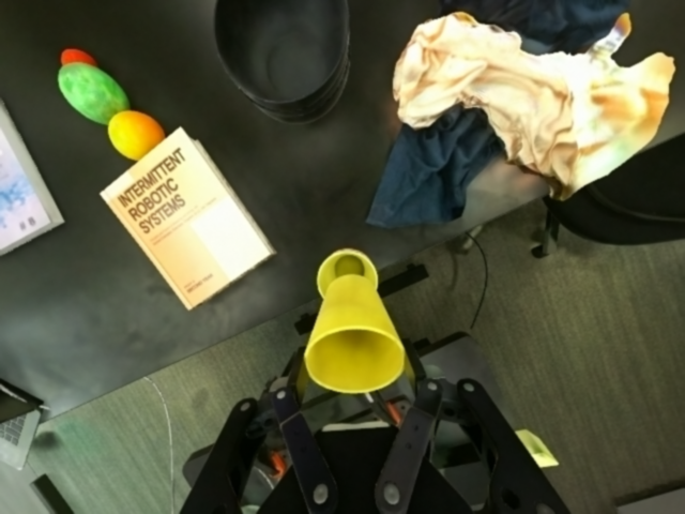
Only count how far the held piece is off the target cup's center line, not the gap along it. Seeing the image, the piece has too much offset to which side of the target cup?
The right

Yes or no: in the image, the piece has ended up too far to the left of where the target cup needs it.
No

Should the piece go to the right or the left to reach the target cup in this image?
The left

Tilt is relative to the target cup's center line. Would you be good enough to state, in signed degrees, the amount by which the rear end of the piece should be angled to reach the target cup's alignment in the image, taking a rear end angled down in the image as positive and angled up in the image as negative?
-21.0°

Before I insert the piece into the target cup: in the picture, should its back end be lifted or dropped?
Lifted

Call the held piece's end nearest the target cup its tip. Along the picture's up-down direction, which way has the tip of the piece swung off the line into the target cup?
Upward

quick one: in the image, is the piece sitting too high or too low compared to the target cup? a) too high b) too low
b

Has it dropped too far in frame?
Yes

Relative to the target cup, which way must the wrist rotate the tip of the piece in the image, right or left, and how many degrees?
Right, 3.3 degrees
